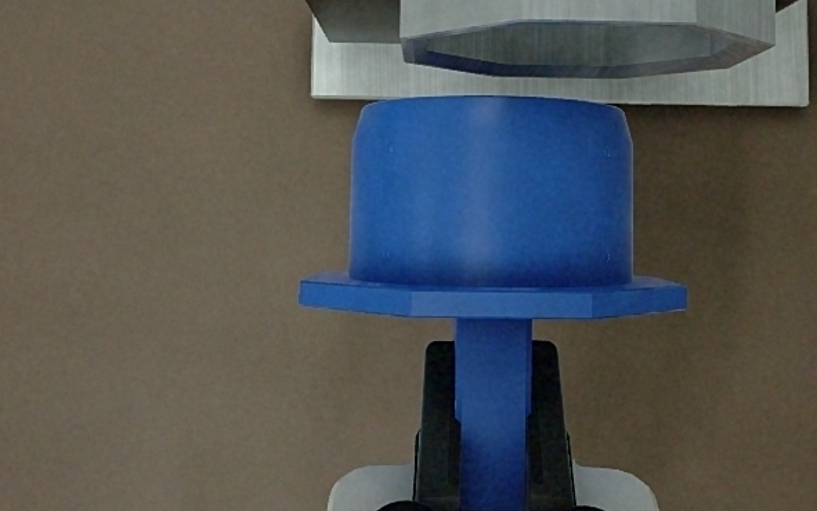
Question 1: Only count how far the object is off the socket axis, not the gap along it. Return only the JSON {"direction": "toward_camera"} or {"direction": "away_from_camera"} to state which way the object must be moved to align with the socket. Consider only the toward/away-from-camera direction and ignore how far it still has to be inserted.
{"direction": "toward_camera"}
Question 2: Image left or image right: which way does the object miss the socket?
Image left
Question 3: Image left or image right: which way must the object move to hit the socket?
Image right
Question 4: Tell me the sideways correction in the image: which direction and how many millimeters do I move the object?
Right, 14 mm
